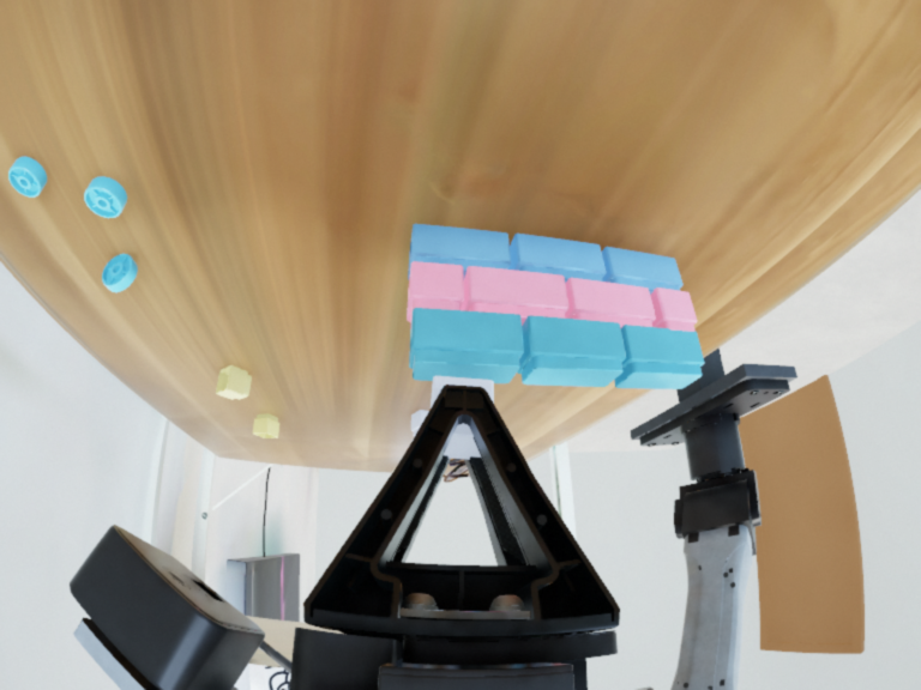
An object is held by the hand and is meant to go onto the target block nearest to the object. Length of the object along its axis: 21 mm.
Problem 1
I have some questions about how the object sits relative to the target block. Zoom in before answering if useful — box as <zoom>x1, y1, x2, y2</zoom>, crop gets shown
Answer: <zoom>350, 280, 540, 470</zoom>
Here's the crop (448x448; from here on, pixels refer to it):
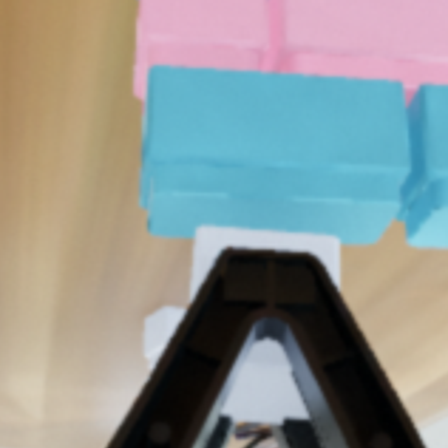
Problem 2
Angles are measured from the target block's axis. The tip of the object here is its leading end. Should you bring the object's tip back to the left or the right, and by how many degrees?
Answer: The left, 3°
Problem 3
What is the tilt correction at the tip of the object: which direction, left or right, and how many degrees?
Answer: Left, 3°
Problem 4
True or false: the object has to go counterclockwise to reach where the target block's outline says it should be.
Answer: False.
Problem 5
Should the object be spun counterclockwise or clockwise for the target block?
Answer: Clockwise
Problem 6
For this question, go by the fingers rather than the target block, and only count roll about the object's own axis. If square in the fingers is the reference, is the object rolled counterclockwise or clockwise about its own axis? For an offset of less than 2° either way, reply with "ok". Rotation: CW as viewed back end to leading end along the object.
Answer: ok
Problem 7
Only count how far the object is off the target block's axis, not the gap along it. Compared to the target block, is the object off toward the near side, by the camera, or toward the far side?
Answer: Toward the near side, 4.2 mm.
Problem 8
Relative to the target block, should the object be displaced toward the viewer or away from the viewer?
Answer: Away from the viewer
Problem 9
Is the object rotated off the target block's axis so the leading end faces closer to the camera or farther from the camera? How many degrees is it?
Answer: farther, 14°
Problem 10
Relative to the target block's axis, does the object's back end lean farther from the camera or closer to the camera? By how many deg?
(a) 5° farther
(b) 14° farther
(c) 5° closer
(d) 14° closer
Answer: d
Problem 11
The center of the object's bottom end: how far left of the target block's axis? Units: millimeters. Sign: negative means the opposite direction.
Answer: 1.6
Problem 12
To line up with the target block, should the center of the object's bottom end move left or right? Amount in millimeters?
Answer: right, 1.6 mm
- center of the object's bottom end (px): [262, 269]
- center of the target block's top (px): [271, 221]
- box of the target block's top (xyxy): [145, 192, 405, 246]
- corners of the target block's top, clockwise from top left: [152, 192], [405, 203], [376, 246], [145, 237]
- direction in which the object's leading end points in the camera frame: [0.03, -0.76, 0.64]
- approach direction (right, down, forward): [-0.02, -0.90, 0.44]
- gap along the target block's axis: 9.2 mm
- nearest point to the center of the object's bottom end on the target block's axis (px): [273, 278]
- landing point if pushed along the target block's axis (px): [260, 211]
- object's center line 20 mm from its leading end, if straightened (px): [264, 403]
